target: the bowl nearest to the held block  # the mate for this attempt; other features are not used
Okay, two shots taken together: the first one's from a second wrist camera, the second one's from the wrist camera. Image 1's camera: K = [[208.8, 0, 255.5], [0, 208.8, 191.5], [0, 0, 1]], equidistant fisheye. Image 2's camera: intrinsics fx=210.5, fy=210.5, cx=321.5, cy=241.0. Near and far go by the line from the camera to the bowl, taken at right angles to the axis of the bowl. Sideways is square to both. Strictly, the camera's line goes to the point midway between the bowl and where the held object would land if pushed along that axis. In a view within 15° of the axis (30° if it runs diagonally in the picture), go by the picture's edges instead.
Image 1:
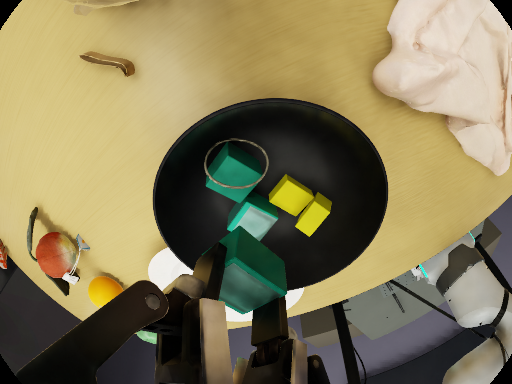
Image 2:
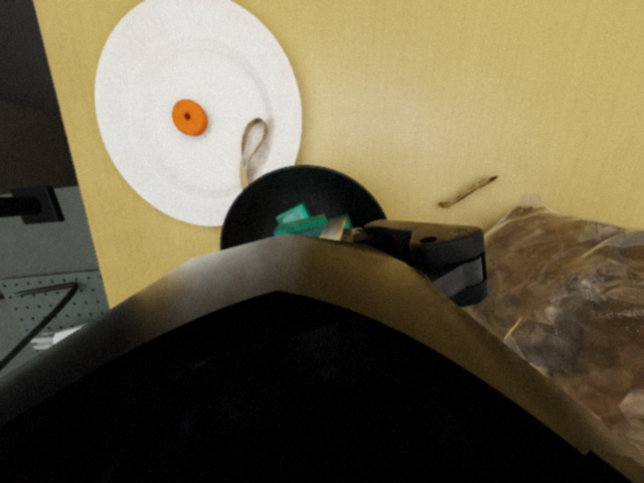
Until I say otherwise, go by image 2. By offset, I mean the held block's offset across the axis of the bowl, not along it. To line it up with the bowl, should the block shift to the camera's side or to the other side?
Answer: the other side
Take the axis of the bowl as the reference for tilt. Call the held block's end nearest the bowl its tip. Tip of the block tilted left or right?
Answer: Left
